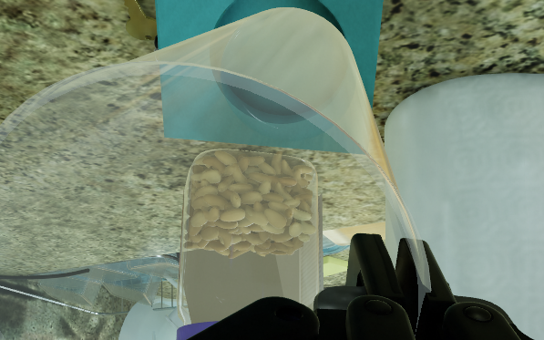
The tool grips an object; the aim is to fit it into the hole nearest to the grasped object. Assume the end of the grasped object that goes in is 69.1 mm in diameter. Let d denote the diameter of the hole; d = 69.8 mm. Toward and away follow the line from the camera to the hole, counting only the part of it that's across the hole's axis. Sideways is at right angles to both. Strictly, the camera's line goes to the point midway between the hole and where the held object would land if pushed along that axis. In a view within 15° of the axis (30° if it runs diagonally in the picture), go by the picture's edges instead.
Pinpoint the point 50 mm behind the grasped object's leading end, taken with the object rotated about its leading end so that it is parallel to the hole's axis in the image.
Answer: (272, 110)
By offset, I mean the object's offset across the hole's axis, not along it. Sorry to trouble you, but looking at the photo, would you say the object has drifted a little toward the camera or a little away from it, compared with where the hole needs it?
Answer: away
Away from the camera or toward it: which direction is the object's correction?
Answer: Toward the camera.
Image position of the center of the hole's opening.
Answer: (277, 58)
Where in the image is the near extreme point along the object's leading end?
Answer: (316, 16)
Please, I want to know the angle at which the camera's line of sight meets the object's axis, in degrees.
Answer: 18 degrees
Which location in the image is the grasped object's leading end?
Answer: (288, 73)
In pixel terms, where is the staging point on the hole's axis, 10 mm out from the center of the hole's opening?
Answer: (274, 64)
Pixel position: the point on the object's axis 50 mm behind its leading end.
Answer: (273, 107)
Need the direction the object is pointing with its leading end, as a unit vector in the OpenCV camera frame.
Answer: [0.17, -0.44, 0.88]
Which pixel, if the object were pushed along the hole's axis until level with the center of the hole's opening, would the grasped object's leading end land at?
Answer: (289, 72)
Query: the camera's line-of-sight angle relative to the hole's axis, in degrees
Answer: 19 degrees
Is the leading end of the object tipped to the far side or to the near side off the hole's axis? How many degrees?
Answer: far side, 1 degree
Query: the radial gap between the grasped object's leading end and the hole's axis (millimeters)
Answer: 9.0 mm
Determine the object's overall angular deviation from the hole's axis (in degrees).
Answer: 1 degree
